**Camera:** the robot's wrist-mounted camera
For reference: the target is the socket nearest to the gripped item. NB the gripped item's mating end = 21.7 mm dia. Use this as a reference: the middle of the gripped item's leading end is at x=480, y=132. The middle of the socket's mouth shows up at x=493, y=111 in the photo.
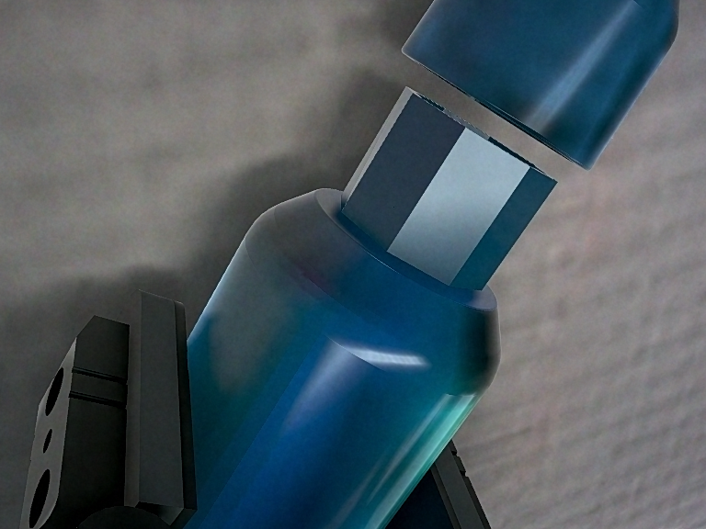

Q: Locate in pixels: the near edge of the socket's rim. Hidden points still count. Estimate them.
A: x=494, y=110
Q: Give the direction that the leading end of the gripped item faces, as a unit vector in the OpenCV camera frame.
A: [0.50, -0.82, -0.28]
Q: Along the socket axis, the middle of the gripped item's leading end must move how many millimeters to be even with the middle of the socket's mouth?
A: 3 mm
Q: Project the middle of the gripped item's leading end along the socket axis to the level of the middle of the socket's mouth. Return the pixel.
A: x=494, y=111
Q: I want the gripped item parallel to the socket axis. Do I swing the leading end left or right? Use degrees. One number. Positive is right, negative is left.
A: 1
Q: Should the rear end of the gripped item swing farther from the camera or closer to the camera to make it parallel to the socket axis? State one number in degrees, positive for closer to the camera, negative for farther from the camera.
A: 0
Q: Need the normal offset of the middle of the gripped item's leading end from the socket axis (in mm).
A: 2
